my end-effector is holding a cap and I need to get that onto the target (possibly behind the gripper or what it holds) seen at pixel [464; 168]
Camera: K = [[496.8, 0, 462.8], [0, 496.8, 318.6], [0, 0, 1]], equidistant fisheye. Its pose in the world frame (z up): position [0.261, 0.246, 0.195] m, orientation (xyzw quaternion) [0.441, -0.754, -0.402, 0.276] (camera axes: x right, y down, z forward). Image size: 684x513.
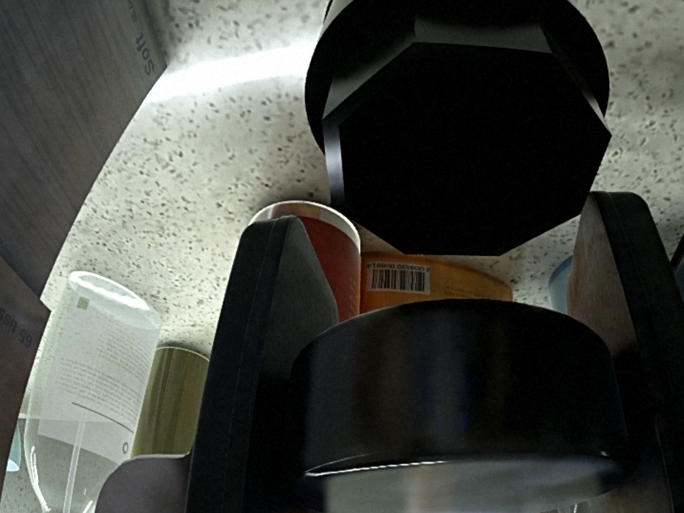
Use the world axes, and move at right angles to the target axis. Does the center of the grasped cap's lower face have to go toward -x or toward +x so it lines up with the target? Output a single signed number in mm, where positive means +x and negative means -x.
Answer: 13.4
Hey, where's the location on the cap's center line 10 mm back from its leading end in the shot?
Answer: (457, 476)
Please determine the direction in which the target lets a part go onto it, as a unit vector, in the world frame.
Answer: [0.00, 0.00, -1.00]
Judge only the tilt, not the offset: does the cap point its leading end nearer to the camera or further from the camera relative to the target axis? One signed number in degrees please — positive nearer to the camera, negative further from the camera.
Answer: 1
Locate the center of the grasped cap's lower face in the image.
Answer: (451, 381)
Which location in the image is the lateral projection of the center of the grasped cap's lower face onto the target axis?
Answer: (476, 288)
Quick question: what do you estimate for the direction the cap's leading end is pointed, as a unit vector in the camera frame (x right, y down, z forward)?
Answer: [-0.06, -0.86, 0.51]
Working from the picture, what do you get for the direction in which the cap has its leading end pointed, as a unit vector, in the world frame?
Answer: [0.01, -0.01, -1.00]
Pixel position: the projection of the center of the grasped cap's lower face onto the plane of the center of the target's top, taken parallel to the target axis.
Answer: (446, 275)
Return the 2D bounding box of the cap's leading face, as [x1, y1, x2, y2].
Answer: [292, 292, 609, 430]
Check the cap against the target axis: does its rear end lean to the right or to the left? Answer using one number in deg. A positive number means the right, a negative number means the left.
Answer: 0
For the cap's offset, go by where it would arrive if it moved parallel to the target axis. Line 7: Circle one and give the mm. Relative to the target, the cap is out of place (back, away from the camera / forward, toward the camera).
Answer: Back, away from the camera, 16.1 mm
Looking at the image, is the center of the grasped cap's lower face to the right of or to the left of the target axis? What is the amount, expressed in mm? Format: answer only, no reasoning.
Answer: Left, 2.6 mm
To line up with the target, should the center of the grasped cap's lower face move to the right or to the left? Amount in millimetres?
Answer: Right, 2.6 mm
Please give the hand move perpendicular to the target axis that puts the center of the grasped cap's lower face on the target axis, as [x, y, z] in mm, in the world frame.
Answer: [13.4, -9.3, 0.0]
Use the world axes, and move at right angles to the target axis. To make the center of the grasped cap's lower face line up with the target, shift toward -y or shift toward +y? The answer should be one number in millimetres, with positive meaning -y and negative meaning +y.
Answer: 9.3
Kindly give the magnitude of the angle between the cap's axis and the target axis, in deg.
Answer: 1 deg
